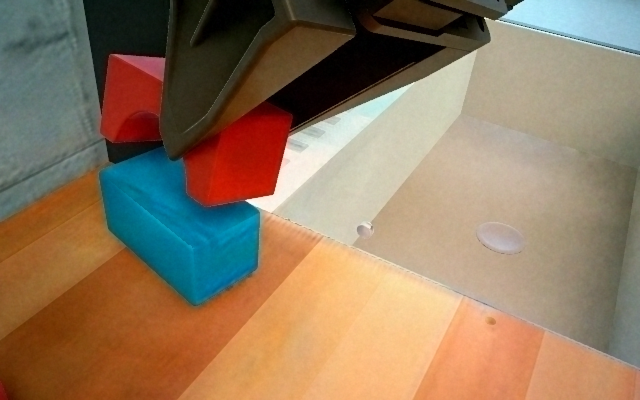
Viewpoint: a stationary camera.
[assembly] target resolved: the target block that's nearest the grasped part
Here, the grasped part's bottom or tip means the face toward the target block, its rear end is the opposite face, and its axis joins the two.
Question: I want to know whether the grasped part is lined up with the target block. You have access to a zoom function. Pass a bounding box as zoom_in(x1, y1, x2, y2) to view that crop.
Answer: zoom_in(70, 0, 340, 270)
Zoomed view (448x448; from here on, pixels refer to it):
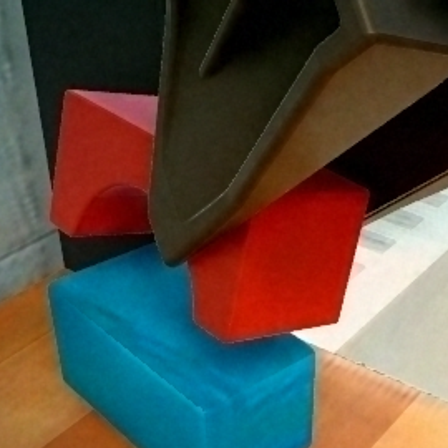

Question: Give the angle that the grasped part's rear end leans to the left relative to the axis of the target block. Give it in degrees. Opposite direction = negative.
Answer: -13

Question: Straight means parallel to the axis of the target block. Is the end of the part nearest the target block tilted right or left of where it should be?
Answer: left

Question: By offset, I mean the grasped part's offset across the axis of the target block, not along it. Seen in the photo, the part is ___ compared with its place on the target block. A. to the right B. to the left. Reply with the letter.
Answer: A

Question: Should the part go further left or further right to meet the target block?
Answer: left

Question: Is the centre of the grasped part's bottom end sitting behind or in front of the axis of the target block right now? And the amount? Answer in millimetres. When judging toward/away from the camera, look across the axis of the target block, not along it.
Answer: behind, 0.6 mm

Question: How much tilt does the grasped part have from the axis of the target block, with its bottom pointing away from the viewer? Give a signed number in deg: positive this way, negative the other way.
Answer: -11

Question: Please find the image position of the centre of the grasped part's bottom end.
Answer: [190, 272]

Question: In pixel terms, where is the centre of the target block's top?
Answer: [177, 313]

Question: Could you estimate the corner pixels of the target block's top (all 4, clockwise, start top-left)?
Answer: [42, 280], [158, 236], [319, 347], [202, 409]

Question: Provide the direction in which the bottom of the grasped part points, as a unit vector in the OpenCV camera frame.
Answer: [-0.26, 0.89, 0.36]

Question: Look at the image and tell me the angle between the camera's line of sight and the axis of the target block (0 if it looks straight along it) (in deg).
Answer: 55 deg

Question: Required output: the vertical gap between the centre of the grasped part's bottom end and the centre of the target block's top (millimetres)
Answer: 9.7 mm

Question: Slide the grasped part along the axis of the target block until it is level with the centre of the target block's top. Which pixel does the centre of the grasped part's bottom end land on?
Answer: [192, 310]

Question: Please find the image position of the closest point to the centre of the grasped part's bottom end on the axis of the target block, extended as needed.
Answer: [174, 275]
